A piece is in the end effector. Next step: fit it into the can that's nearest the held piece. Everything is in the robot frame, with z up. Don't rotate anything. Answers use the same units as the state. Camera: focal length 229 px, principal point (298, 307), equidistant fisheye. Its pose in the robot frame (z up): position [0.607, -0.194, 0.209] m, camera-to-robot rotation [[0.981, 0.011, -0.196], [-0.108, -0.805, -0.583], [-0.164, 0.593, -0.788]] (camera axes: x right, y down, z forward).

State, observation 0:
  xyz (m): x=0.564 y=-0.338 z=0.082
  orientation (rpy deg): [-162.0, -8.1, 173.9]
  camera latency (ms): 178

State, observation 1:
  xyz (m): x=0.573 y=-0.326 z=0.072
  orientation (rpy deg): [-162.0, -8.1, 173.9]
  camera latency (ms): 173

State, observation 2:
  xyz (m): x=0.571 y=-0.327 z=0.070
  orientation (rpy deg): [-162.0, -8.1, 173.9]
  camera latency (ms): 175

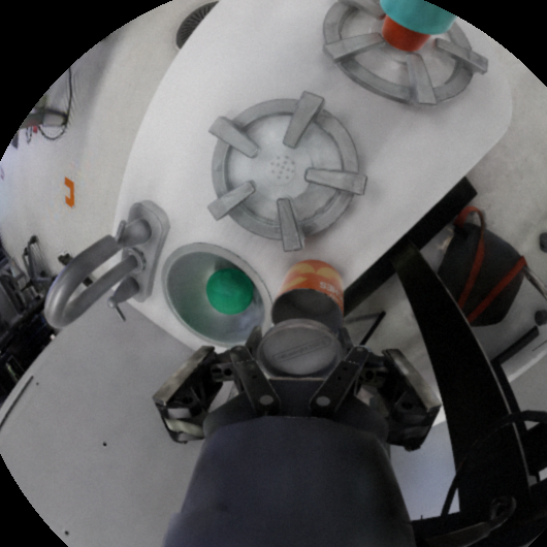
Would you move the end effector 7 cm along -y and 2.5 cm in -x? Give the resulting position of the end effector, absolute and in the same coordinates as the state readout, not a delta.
x=0.546 y=-0.397 z=0.070
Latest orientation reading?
[-162.0, -8.1, 173.9]
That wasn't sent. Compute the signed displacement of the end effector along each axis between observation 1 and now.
x=-0.002 y=-0.001 z=-0.002
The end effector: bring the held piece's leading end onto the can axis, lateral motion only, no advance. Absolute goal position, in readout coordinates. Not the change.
x=0.572 y=-0.324 z=0.070
